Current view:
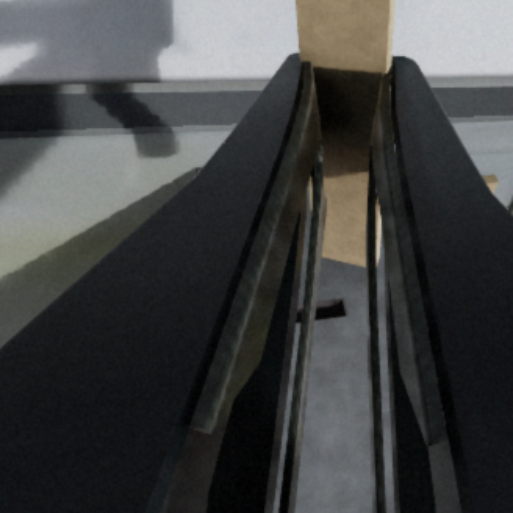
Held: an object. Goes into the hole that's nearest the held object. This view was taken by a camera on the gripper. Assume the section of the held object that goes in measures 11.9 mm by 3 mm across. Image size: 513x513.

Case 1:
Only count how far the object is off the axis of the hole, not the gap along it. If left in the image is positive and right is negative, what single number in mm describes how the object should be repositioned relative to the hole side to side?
+2.4 mm
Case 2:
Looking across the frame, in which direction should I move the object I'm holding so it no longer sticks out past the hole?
To the left.
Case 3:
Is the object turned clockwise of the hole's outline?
Yes.
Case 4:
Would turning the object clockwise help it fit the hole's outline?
No.
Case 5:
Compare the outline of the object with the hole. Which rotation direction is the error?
Clockwise
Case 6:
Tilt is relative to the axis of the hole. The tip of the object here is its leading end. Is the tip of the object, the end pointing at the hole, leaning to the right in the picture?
Yes
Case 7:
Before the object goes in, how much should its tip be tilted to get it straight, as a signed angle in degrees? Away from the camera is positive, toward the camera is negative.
-8°
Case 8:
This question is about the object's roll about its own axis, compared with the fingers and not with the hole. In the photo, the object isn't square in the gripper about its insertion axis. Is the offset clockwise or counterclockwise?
Clockwise
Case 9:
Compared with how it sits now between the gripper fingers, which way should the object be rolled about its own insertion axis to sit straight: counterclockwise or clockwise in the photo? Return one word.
counterclockwise
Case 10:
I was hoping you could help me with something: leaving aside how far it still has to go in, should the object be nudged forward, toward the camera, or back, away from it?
back
